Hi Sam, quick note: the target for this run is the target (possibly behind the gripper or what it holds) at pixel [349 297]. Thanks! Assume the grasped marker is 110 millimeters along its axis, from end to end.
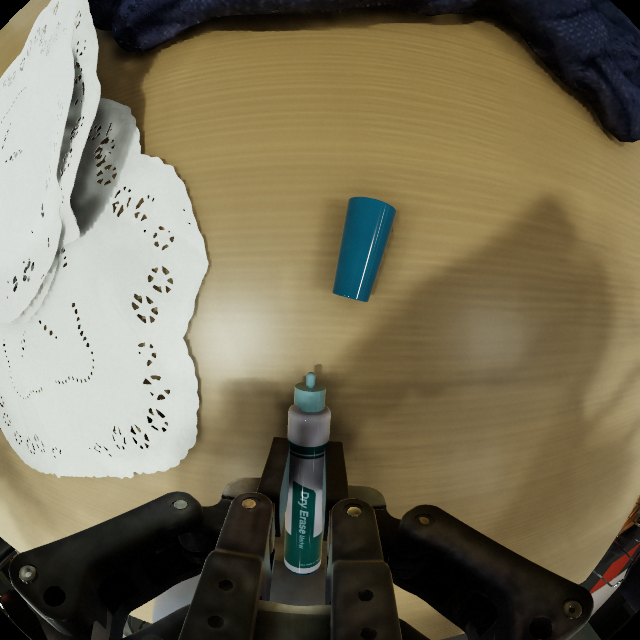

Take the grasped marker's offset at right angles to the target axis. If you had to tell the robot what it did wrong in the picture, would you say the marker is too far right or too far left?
I'd say it's too far left.
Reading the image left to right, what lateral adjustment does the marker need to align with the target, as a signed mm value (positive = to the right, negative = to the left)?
+6.9 mm
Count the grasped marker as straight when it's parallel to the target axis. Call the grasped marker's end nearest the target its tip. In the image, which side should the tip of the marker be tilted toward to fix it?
Right
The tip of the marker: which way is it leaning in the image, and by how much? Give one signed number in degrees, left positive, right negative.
11°
